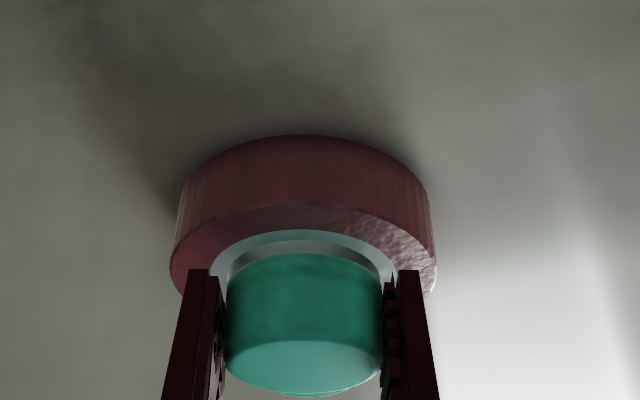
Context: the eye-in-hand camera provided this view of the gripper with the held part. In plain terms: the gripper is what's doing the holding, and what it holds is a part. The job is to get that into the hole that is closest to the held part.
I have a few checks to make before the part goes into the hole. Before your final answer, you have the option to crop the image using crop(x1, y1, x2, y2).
crop(180, 110, 470, 400)
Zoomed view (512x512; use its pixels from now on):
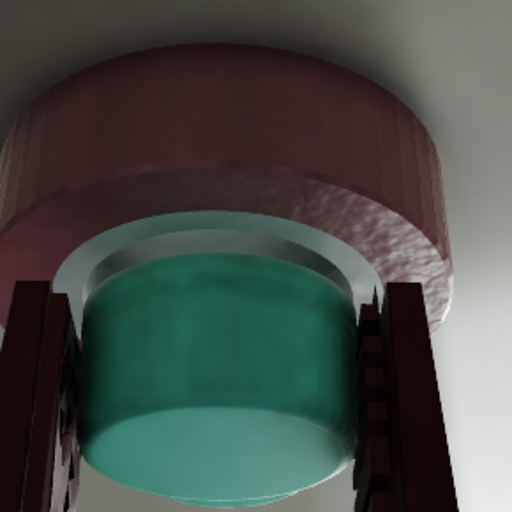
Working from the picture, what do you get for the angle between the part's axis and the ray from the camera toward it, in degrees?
63 degrees
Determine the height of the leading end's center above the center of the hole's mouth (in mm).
9 mm
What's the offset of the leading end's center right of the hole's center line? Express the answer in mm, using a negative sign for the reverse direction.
0
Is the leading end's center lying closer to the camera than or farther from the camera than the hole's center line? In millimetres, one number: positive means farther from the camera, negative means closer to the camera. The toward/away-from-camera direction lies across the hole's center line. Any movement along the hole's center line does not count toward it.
-11
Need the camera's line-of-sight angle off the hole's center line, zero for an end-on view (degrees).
60 degrees
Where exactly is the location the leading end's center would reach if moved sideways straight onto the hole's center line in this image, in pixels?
[216, 363]
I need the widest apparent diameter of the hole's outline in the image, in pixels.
270 px
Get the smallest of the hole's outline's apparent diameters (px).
137 px
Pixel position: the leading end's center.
[219, 321]
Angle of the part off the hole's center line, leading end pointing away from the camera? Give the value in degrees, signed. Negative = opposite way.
-2
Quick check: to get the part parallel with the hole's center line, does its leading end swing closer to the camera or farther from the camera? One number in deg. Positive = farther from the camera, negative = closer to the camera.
+2
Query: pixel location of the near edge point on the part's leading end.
[221, 252]
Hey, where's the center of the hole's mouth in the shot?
[218, 304]
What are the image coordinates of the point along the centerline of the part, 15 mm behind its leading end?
[217, 439]
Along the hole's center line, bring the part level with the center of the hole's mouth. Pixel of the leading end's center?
[221, 260]
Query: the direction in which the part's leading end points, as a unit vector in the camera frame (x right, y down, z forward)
[0.00, -0.82, 0.57]
